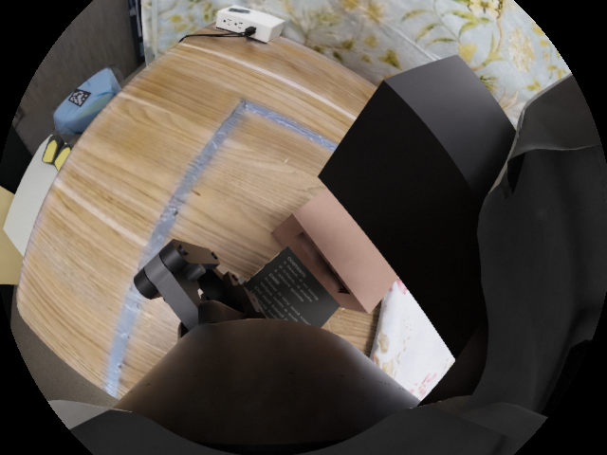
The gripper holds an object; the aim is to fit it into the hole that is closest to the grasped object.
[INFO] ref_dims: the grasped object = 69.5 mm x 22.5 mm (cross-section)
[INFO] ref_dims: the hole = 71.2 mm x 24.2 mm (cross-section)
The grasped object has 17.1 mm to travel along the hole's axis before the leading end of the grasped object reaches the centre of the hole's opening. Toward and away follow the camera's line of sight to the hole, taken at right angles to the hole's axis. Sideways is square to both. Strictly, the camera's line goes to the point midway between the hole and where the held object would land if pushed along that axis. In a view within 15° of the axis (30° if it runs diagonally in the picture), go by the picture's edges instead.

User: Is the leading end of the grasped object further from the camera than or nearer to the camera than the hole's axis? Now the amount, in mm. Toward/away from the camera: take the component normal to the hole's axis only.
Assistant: Unclear from this view: somewhere between 5.0 mm nearer and 6.0 mm further. I'd look again from closer, or from another side.
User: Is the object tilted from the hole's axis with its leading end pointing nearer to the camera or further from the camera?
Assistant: further
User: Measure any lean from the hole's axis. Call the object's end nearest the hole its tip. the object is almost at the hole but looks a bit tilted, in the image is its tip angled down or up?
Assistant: its tip is angled up.
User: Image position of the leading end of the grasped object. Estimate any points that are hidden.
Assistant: (310, 278)
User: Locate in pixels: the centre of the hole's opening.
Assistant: (321, 265)
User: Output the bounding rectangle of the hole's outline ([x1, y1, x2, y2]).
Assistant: [294, 231, 350, 294]
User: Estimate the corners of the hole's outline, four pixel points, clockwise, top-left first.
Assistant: (294, 236), (302, 231), (350, 294), (337, 292)
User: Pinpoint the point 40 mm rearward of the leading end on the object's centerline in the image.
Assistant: (278, 309)
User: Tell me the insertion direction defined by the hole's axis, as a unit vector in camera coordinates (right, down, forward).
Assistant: [0.72, -0.57, 0.41]
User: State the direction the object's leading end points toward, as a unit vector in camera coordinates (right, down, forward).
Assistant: [0.67, -0.58, 0.46]
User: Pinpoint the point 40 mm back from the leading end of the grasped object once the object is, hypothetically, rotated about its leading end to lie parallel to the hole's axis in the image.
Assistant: (276, 308)
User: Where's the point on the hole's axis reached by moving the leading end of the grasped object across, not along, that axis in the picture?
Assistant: (308, 277)
